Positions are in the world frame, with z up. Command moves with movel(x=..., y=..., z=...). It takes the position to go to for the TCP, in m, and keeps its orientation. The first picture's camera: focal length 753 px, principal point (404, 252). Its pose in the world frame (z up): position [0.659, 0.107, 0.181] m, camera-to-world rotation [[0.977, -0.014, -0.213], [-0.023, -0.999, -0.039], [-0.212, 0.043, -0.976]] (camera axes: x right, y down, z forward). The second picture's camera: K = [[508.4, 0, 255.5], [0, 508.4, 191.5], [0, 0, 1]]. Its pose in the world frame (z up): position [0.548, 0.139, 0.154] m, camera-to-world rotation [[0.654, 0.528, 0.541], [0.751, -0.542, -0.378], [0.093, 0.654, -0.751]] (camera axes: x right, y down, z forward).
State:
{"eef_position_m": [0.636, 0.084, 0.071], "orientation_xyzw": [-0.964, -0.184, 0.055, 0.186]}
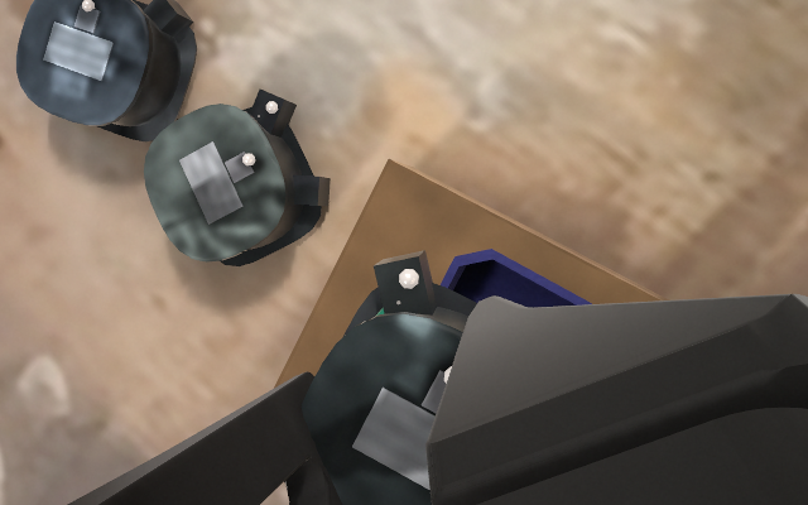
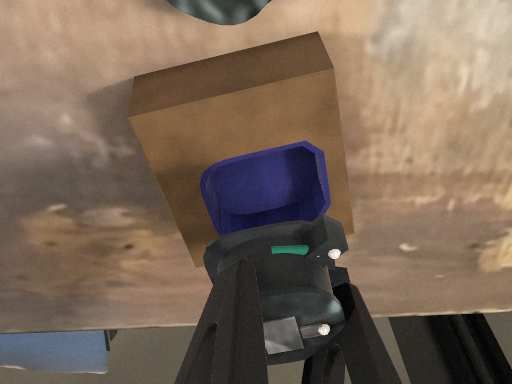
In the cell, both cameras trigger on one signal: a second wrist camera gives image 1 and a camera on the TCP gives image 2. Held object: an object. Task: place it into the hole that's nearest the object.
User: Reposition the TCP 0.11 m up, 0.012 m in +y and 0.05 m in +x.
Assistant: movel(x=0.686, y=0.096, z=0.181)
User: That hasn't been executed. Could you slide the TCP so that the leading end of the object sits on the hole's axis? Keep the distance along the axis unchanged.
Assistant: movel(x=0.643, y=0.080, z=0.071)
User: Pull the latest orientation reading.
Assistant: [-0.964, -0.184, 0.055, 0.186]
